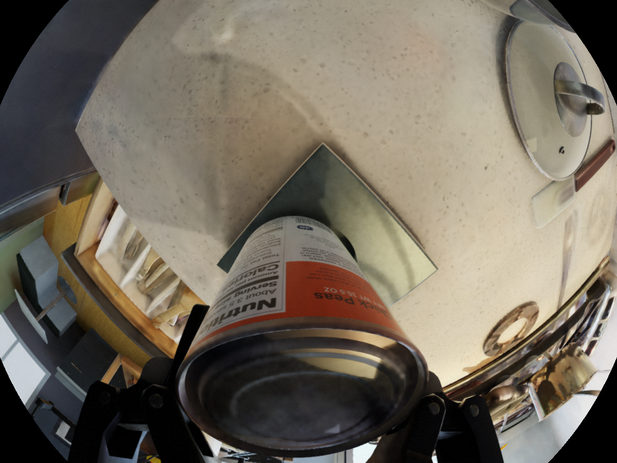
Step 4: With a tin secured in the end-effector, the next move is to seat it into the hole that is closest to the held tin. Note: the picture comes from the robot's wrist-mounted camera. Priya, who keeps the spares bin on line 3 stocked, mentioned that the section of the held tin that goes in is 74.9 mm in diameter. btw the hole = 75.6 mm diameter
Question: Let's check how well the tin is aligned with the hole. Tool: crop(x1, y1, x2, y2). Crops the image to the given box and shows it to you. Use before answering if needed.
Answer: crop(130, 113, 480, 463)
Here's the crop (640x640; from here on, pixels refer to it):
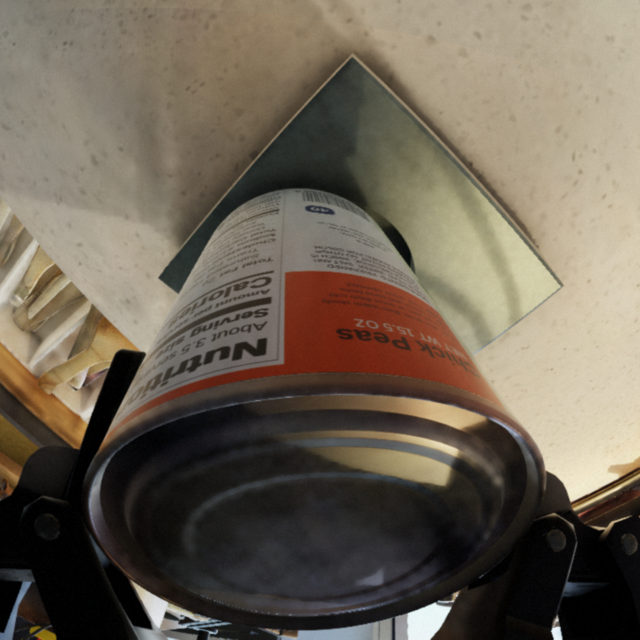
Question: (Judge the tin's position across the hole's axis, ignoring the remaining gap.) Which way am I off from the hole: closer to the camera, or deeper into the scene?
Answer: Closer to the camera.
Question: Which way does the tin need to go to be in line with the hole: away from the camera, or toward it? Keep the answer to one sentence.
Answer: It needs to go away from the camera.
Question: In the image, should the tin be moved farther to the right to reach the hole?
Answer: Yes
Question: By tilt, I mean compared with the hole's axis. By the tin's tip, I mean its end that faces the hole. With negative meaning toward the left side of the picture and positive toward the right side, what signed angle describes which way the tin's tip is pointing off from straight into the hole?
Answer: -7°
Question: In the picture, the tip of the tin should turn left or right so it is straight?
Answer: right
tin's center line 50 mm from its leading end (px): (303, 357)
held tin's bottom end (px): (298, 284)
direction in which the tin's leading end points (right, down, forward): [-0.09, -0.25, 0.96]
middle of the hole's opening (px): (321, 282)
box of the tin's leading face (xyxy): [202, 187, 394, 364]
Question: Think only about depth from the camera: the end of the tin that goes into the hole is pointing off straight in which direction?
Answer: Away from the camera
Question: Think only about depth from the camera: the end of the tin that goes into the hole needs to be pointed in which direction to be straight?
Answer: Toward the camera
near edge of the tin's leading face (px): (312, 188)
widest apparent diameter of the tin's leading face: 193 px
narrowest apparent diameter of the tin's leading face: 176 px
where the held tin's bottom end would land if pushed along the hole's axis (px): (301, 271)
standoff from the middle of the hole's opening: 9.5 mm
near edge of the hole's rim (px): (338, 197)
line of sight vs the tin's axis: 24 degrees
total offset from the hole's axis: 9.5 mm
